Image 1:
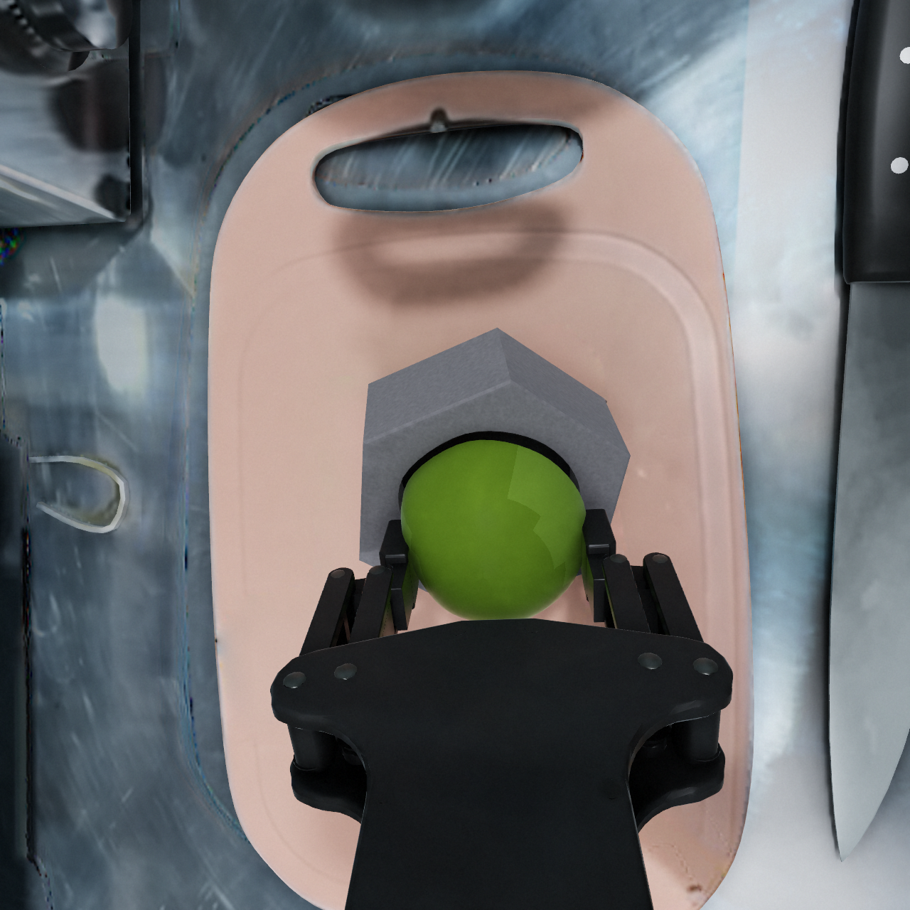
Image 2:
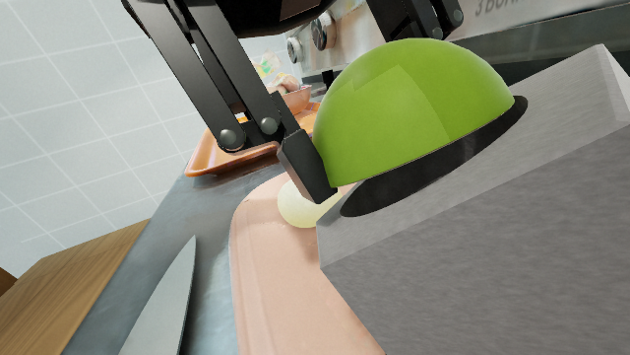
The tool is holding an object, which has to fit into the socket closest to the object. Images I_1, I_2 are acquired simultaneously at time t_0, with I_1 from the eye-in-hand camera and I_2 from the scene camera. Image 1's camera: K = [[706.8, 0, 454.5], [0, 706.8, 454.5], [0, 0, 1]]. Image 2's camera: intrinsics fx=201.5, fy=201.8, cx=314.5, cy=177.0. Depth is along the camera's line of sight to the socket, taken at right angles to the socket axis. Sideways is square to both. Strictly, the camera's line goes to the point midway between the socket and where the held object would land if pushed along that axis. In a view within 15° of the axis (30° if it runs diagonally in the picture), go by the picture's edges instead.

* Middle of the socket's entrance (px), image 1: [489, 511]
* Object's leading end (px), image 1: [493, 524]
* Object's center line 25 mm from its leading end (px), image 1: [487, 578]
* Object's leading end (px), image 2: [397, 148]
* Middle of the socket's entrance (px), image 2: [410, 161]
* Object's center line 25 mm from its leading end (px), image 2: [362, 75]
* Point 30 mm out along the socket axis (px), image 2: [352, 87]
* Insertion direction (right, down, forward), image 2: [0.61, 0.79, -0.01]
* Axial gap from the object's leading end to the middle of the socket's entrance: 6 mm
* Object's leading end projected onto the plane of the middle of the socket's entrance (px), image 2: [408, 162]
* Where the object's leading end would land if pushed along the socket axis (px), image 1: [491, 512]
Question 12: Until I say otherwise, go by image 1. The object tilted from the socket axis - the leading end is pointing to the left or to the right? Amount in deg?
Right, 8.3°
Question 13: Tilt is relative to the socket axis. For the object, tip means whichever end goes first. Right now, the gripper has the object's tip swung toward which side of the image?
Right
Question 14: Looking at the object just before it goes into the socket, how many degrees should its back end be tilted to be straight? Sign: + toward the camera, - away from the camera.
-7.5°
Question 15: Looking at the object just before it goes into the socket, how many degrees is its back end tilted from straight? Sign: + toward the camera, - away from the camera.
+7.5°
